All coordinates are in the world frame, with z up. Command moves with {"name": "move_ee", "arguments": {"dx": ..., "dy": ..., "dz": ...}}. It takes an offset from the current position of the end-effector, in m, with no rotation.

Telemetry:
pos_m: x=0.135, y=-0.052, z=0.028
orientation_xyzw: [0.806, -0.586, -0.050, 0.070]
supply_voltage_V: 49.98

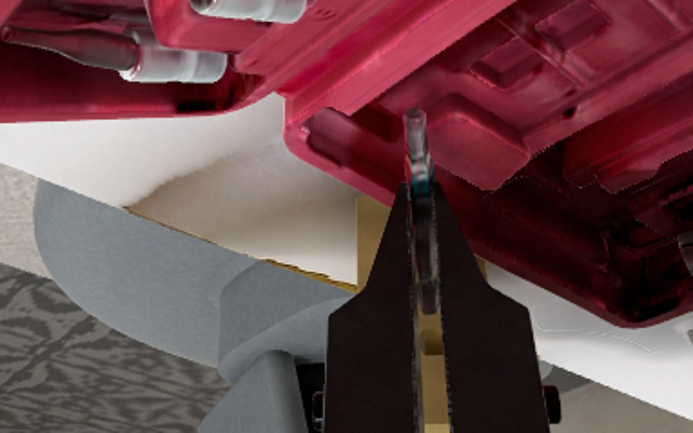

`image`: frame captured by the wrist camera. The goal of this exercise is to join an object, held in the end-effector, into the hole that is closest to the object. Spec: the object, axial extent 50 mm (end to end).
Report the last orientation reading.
[0.806, -0.586, -0.050, 0.070]

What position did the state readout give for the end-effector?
x=0.135, y=-0.052, z=0.028
